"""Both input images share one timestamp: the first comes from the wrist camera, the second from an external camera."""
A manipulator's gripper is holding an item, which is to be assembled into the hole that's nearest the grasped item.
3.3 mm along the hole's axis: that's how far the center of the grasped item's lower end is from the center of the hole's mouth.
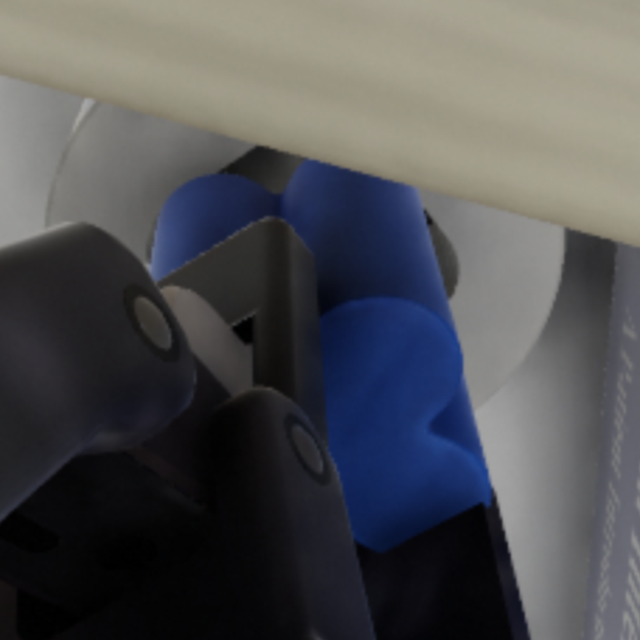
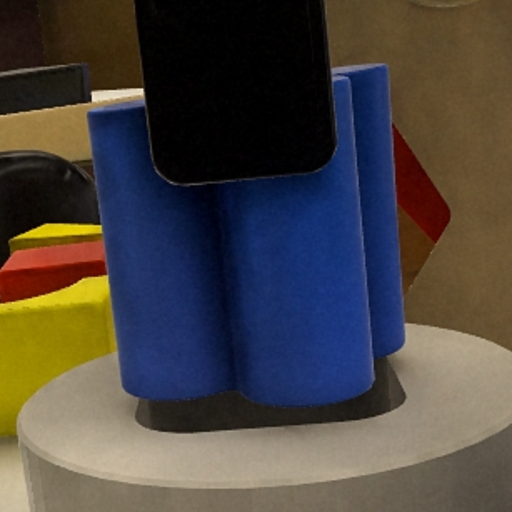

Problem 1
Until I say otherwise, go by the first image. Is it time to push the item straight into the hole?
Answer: Not yet. Turn the item 22 degrees counterclockwise, as seen from its back end. Then guide it straight in.

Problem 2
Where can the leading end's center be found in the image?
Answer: (303, 271)

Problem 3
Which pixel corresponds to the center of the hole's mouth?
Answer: (302, 262)

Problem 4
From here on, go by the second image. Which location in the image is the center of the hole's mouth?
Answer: (265, 385)

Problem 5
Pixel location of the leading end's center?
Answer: (265, 363)

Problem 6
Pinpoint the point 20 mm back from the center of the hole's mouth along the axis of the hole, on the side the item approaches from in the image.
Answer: (252, 252)

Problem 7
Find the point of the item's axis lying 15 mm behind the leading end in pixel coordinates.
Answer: (255, 263)

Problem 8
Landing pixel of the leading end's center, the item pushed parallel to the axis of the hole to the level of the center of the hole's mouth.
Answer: (267, 384)

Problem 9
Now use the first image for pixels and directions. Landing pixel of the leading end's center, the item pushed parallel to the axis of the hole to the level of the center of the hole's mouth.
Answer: (303, 260)
